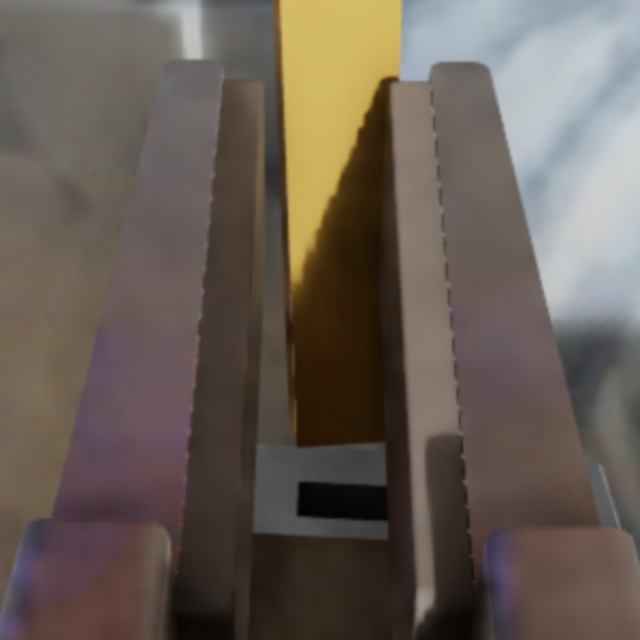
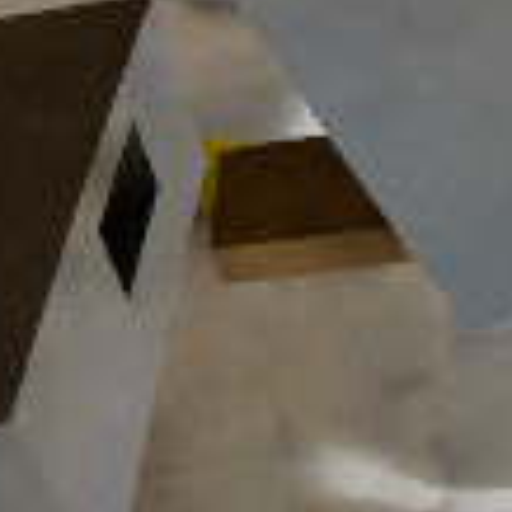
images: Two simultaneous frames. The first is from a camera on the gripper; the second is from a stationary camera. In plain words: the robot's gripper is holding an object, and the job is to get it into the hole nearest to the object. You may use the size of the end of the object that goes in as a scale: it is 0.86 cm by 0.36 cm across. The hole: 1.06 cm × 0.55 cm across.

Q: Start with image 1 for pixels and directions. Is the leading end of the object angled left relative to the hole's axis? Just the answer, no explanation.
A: No
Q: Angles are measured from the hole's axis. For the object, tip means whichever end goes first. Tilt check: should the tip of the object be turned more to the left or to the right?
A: left
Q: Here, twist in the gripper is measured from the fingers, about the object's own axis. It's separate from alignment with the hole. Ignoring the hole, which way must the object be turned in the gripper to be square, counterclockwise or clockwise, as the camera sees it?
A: It must be turned clockwise in the gripper.
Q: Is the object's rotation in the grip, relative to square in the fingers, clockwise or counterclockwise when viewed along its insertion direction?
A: Counterclockwise
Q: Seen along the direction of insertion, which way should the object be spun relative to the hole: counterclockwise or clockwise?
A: It should be spun clockwise.
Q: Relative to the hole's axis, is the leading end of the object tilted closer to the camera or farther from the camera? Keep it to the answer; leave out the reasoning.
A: Closer
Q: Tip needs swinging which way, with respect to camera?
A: Away from the camera.
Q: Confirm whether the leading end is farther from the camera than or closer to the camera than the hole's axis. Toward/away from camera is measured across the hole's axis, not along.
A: Farther
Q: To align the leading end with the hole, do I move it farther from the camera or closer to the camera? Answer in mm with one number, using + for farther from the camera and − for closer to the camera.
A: -3.1
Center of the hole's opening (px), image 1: (359, 502)
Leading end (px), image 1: (338, 436)
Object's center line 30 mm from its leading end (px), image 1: (338, 91)
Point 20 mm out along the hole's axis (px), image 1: (378, 288)
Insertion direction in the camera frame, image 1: [-0.05, 0.88, 0.48]
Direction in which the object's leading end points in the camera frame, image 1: [0.02, 0.89, 0.45]
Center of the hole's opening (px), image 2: (130, 207)
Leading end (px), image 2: (218, 217)
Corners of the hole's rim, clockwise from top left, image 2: (133, 118), (158, 187), (128, 301), (97, 231)
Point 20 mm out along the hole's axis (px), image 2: (456, 167)
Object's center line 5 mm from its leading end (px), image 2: (296, 206)
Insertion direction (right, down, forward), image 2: [-0.99, 0.12, 0.00]
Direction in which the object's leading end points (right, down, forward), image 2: [-0.99, 0.14, -0.07]
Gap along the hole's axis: 4.4 mm
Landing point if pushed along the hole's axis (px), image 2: (152, 225)
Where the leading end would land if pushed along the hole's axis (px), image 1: (335, 480)
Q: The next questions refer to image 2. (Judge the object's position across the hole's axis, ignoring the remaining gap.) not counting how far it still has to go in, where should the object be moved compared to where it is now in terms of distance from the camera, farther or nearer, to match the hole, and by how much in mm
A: nearer, 3.6 mm
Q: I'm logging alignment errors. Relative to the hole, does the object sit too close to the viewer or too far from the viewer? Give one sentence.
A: It sits too far from the viewer.
